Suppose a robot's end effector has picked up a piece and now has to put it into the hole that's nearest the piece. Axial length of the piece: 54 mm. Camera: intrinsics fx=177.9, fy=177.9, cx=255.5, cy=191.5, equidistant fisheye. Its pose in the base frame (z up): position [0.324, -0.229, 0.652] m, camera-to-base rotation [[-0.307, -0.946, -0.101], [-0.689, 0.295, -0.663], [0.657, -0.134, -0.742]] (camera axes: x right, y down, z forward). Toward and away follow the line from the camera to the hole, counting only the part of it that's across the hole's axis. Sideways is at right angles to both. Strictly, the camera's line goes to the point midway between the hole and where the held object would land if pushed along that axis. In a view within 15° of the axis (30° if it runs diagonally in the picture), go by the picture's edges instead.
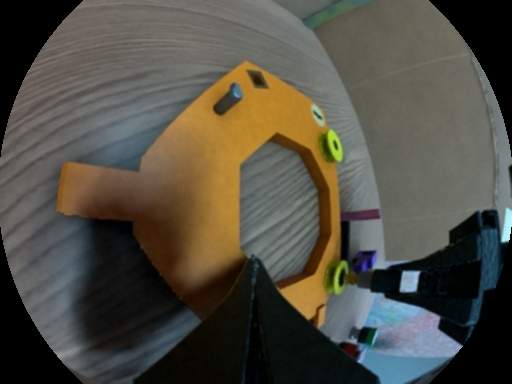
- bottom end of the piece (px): (344, 277)
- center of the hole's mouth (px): (342, 277)
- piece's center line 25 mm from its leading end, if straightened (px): (370, 279)
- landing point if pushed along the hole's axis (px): (340, 277)
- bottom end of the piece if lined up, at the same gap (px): (346, 278)
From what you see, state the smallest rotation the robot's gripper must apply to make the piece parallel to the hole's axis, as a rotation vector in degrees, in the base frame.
[0, 1, 0]
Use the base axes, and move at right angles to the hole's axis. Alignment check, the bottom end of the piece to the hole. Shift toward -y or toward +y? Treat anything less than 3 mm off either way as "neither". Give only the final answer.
-y
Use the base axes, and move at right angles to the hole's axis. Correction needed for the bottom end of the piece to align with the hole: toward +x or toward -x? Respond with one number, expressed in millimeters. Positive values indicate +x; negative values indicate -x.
-4.3
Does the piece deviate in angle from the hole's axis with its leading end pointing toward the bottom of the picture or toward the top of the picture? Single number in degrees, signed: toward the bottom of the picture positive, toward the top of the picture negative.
-1
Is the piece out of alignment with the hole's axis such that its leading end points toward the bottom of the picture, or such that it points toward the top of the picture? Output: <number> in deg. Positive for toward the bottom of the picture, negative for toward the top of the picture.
-1
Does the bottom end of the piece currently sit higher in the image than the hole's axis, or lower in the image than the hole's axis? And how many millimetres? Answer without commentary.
0.2 mm higher
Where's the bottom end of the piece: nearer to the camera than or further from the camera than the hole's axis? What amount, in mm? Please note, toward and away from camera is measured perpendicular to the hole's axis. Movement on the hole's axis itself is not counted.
Hard to tell from this view: probably between 12.0 mm nearer and 1.0 mm further. A closer look or another angle would help.
